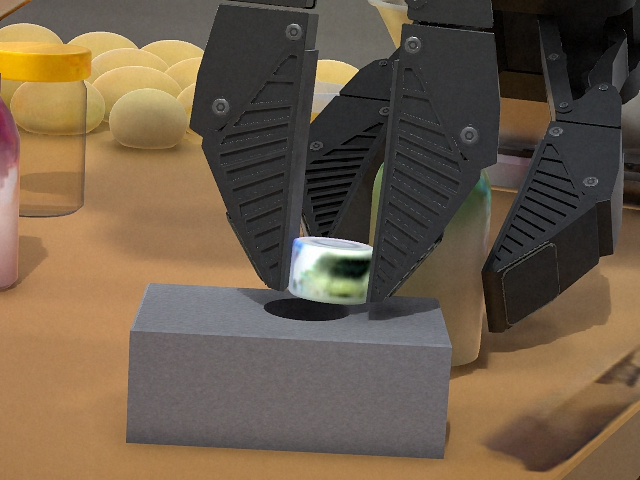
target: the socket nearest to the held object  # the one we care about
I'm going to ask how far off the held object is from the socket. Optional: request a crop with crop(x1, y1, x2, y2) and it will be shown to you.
crop(230, 160, 480, 410)
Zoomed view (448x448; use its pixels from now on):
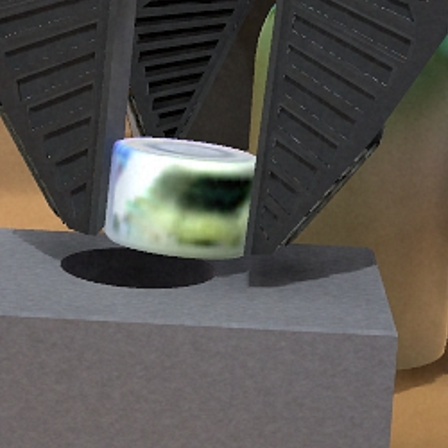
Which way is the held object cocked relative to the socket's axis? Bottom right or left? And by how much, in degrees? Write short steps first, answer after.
Bottom at [176, 245]
10 mm back along its center line: [184, 181]
If it were straight, that would be at [180, 182]
The difference has a component of 4.1 px right
At about 6.54 px/mm, that's 4.1 / 6.54 = 0.6 mm
Its upper end leans asin(0.6 / 10) = 3° that way, so its bottom points left
=> Left, 3°
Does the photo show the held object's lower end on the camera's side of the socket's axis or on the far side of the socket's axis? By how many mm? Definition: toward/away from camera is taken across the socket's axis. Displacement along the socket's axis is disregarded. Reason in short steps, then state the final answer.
Bottom at [176, 245], socket at [138, 267]
Gap along the axis ≈ 2.9 mm
Pushed straight in, it lands at [175, 263]
Its miss has a component of 6.0 px away from the camera
Scale that way ≈ 1.67 px/mm
Offset = 6.0 / 1.67 = 3.6 mm
=> Far side, 3.6 mm
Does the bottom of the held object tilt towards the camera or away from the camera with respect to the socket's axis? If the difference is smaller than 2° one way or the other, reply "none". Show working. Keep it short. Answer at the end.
Bottom at [176, 245]
10 mm back along its center line: [184, 181]
If it were straight, that would be at [180, 182]
The difference has a component of 1.4 px away from the camera
At about 1.5 px/mm, that's 1.4 / 1.5 = 0.9 mm
Its upper end leans asin(0.9 / 10) = 5° that way, so its bottom points towards the camera
=> Towards
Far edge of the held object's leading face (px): [176, 233]
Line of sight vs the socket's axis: 75°
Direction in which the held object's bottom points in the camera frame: [-0.12, 0.98, 0.13]
